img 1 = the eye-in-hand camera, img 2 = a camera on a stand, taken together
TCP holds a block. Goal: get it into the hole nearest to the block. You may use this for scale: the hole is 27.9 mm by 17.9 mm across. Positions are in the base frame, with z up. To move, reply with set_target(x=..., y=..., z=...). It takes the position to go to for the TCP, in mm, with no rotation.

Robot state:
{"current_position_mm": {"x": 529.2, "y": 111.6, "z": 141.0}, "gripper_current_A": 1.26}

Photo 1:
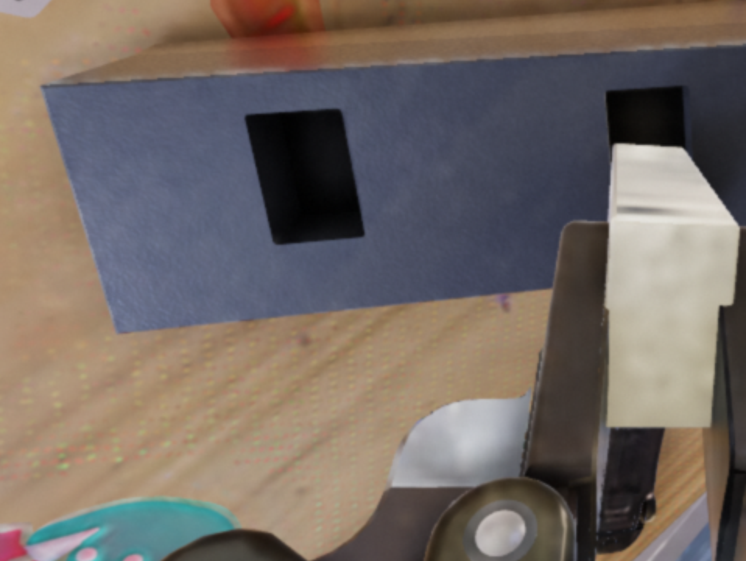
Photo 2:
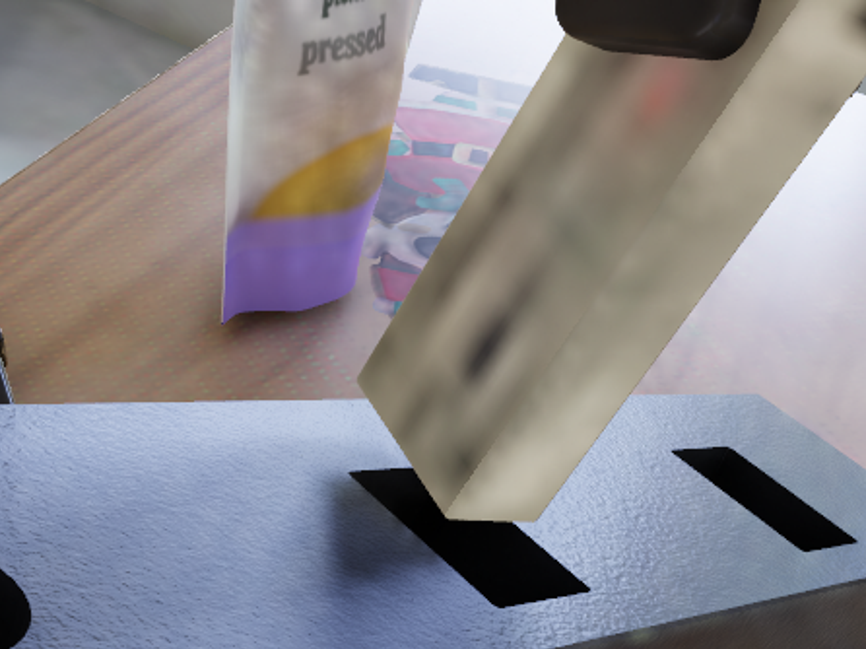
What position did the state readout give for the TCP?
{"x": 529.2, "y": 111.6, "z": 141.0}
